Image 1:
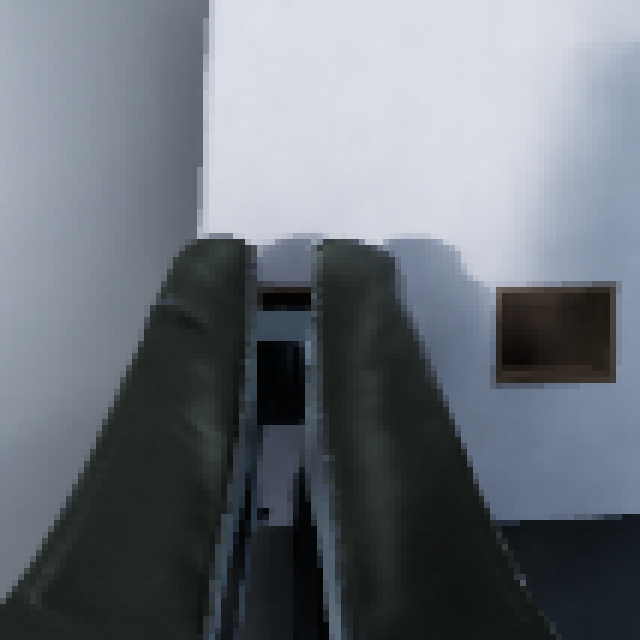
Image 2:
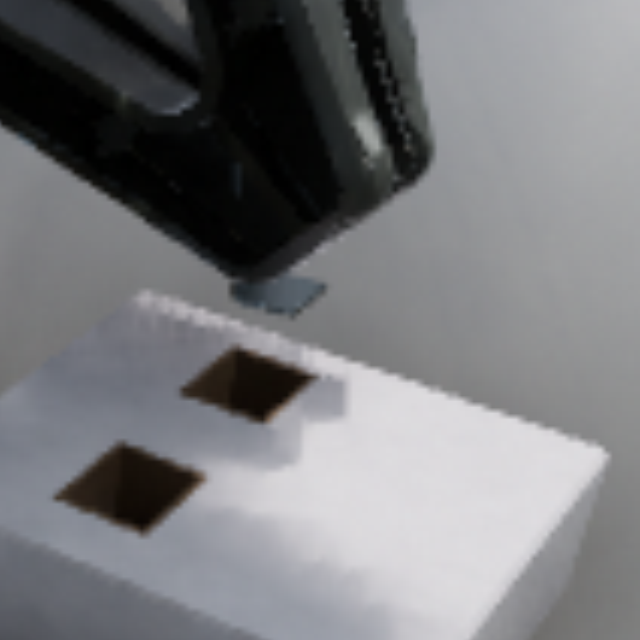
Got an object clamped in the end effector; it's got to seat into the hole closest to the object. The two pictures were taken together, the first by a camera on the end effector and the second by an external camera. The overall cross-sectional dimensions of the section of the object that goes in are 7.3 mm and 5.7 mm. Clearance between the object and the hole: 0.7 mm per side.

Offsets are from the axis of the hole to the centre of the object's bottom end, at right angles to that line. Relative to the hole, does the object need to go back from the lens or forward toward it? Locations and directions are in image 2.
Forward toward the lens, 3.1 mm.

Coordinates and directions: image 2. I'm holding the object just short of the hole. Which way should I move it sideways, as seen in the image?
Left.
